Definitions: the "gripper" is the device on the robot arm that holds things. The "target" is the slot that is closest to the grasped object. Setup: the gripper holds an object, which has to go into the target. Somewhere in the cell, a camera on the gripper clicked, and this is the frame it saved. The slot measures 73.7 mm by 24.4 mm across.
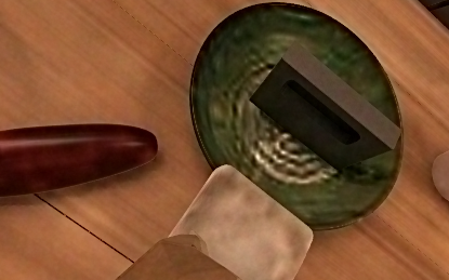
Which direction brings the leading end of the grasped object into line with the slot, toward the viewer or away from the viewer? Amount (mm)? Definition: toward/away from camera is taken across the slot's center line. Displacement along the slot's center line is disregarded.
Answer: 26.9 mm away
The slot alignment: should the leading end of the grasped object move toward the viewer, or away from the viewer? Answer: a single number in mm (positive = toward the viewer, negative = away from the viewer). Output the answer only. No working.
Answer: -26.9
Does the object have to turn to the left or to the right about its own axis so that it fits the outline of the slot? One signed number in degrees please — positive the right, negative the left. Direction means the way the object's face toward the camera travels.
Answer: -5.0
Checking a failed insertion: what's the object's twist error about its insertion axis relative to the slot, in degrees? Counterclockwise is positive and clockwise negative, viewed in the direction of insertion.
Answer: -5.0°
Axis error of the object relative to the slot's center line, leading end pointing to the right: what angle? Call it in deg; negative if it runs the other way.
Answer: 0.1
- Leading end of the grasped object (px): (268, 198)
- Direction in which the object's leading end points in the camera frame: [0.50, -0.76, 0.40]
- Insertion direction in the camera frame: [0.50, -0.76, 0.41]
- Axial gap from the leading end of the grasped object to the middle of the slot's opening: 91.2 mm
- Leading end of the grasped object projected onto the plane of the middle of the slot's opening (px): (331, 94)
